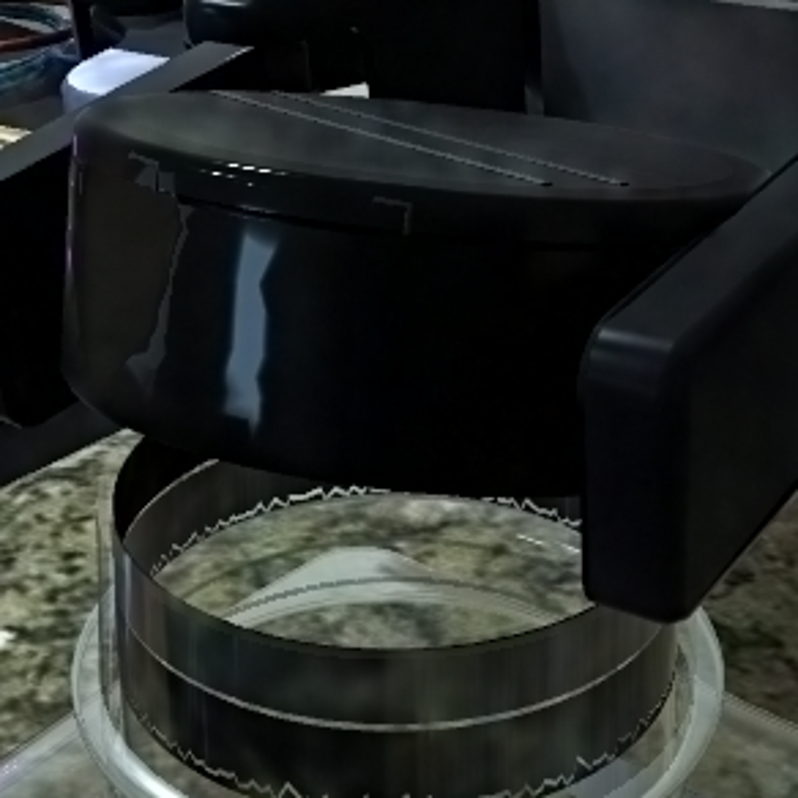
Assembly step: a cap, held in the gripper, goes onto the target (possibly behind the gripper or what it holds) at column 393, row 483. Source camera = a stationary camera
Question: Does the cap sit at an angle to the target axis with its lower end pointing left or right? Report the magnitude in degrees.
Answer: Left, 6.3 deg
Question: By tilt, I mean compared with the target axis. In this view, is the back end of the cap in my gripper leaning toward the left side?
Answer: No
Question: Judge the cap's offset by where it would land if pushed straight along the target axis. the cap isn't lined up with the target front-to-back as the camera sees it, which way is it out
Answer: back, away from the camera
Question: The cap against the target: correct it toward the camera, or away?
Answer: toward the camera
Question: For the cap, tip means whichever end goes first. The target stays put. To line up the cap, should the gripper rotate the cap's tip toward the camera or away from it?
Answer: Rotate the tip 13.9° away from the camera.
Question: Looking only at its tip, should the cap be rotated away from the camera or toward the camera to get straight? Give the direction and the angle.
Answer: Away from the camera, 13.9°
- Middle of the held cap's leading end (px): [400, 393]
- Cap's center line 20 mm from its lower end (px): [427, 143]
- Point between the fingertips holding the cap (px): [229, 429]
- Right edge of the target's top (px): [696, 481]
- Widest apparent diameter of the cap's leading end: 685 px
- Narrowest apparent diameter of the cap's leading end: 172 px
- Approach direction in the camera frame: [0.03, 0.85, 0.53]
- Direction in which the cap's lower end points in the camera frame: [-0.09, 0.94, 0.32]
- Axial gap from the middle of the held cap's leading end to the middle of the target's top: 7.1 mm
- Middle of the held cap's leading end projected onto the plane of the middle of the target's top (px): [401, 468]
